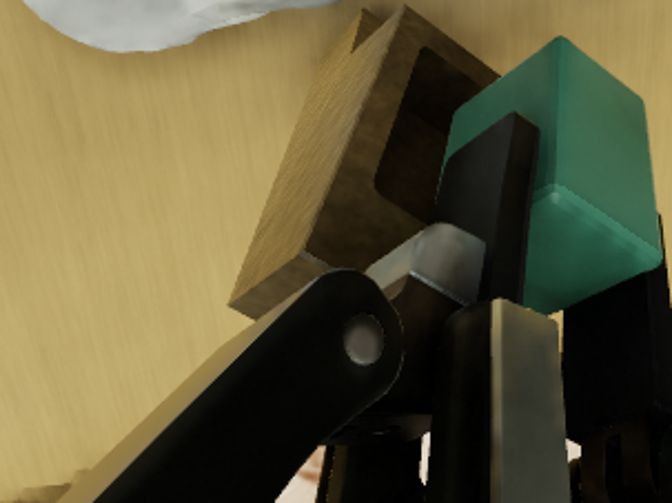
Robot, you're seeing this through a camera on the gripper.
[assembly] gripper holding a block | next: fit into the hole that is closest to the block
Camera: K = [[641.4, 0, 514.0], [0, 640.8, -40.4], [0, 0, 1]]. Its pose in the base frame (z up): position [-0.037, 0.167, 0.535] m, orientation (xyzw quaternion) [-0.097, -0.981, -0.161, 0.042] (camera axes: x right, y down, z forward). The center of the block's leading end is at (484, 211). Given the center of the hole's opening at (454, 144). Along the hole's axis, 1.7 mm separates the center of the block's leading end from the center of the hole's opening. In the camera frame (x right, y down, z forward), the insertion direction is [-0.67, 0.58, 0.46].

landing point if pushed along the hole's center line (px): (479, 214)
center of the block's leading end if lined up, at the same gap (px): (459, 141)

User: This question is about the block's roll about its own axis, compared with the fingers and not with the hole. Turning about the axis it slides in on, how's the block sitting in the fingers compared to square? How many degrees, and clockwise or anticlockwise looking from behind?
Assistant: 2 degrees anticlockwise

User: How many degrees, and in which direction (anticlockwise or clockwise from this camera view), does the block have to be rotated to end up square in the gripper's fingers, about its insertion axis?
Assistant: 2°, clockwise

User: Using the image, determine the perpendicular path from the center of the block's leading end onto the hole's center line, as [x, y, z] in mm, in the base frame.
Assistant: [3.1, -11.2, -12.3]

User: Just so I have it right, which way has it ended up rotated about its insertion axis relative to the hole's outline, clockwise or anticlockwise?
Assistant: Anticlockwise

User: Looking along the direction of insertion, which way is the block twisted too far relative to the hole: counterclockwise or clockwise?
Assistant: counterclockwise

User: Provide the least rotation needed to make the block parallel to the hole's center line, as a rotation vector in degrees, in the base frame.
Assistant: [0, 0, 1]
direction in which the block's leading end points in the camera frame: [-0.68, 0.57, 0.46]

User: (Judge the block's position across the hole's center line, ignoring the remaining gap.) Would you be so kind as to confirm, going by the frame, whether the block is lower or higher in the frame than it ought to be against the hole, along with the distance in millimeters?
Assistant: Lower, 16 mm
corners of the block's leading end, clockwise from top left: (451, 110), (535, 167), (523, 330), (416, 270)

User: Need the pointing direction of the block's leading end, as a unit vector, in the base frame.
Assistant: [0.76, 0.56, -0.34]

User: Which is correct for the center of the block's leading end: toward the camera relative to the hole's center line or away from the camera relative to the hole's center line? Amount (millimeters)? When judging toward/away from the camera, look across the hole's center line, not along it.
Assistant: 5 mm toward

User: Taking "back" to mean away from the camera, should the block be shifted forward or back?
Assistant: back
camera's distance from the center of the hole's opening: 16.0 cm
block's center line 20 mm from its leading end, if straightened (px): (546, 173)
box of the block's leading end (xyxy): [416, 110, 535, 330]
